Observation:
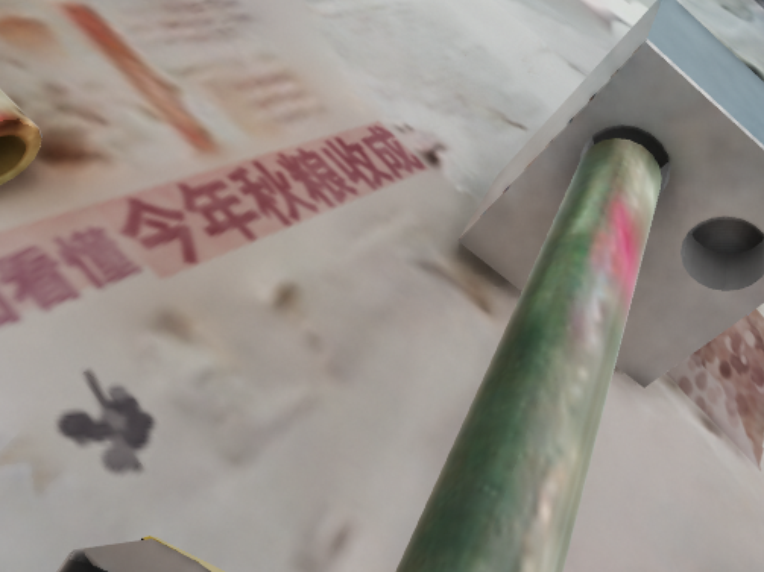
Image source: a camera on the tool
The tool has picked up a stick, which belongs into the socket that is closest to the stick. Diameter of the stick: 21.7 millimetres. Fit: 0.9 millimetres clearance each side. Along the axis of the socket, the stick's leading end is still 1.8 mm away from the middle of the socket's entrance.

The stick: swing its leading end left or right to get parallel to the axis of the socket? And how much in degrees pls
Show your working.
Leading end at (619, 176)
50 mm back along its center line: (581, 284)
If it were straight, that would be at (582, 286)
The difference has a component of 1.3 px left
At about 4.79 px/mm, that's 1.3 / 4.79 = 0.3 mm
Its back end leans asin(0.3 / 50) = 0° that way
So: 0 deg
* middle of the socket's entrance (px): (624, 167)
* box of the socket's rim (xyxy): [579, 125, 669, 207]
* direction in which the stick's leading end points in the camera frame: [0.23, -0.54, 0.81]
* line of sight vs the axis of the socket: 28 deg
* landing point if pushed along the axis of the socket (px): (620, 173)
